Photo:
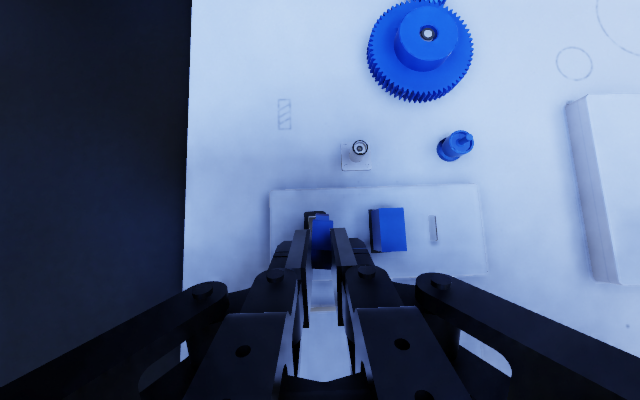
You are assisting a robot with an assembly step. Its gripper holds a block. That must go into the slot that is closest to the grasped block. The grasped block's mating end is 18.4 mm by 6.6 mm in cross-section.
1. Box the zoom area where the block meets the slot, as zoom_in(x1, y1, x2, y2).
zoom_in(280, 190, 380, 290)
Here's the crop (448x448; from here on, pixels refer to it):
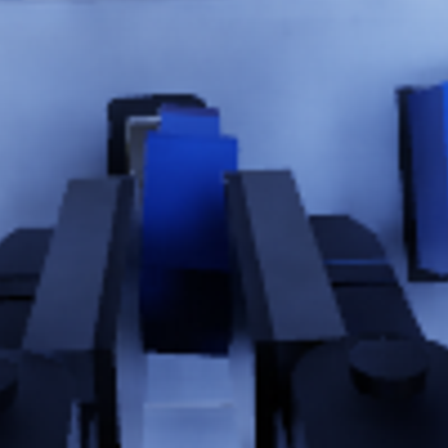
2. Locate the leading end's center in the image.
(184, 178)
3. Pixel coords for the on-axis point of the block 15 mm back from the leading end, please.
(185, 248)
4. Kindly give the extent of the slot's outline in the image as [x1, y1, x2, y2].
[126, 114, 193, 278]
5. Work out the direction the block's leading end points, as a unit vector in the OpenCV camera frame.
[0.00, -0.38, 0.93]
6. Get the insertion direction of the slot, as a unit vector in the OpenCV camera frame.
[-0.01, 0.13, 0.99]
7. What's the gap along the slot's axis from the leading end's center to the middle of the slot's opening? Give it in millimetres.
Hard to tell when looking along the axis: probably 4 to 19 mm. A look from the side would settle it.
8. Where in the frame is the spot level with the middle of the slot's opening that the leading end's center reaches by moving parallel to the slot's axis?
(183, 179)
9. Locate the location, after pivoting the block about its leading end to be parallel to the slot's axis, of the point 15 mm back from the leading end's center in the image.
(186, 176)
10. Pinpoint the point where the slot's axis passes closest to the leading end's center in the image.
(158, 195)
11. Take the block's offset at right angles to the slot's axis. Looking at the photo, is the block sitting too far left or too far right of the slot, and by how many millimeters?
Too far right, 2.9 mm
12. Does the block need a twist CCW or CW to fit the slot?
It needs a 5.9° twist CCW.
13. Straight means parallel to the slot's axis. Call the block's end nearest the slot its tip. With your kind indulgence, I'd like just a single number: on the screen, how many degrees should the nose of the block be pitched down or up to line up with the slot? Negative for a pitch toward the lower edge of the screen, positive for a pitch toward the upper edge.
-29.5°
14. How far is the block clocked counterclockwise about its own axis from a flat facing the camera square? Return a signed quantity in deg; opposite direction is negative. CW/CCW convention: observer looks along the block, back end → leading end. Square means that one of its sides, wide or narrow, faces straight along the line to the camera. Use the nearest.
-4.6
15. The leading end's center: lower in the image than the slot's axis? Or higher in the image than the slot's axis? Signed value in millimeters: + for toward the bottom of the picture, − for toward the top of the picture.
-2.0
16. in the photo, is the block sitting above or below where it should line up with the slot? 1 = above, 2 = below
1
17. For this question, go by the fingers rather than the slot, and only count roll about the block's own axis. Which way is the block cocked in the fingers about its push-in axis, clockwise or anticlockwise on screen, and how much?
clockwise, 6.2°
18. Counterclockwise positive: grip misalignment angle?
-6.2°
